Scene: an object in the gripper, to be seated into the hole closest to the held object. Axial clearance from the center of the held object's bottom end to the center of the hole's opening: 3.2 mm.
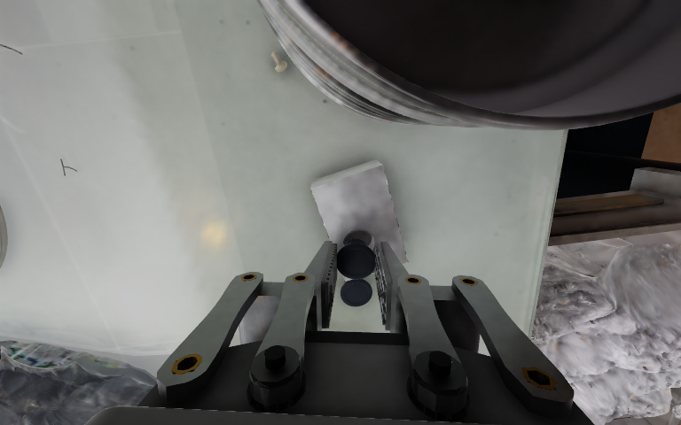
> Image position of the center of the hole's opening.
x=358, y=243
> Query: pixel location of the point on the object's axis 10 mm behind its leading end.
x=355, y=256
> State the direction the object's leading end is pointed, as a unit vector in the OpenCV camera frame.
[0.05, -0.36, 0.93]
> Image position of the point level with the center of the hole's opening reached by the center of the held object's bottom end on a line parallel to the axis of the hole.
x=355, y=246
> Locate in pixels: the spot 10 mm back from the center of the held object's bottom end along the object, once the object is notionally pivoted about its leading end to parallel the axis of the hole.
x=357, y=256
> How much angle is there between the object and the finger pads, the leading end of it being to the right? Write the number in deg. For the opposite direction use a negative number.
0
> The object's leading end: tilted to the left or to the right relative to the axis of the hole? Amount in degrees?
right, 7°
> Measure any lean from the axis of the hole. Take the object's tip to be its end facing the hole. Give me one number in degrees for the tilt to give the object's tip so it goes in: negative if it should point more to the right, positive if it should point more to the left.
+7°
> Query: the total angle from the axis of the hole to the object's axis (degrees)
7°
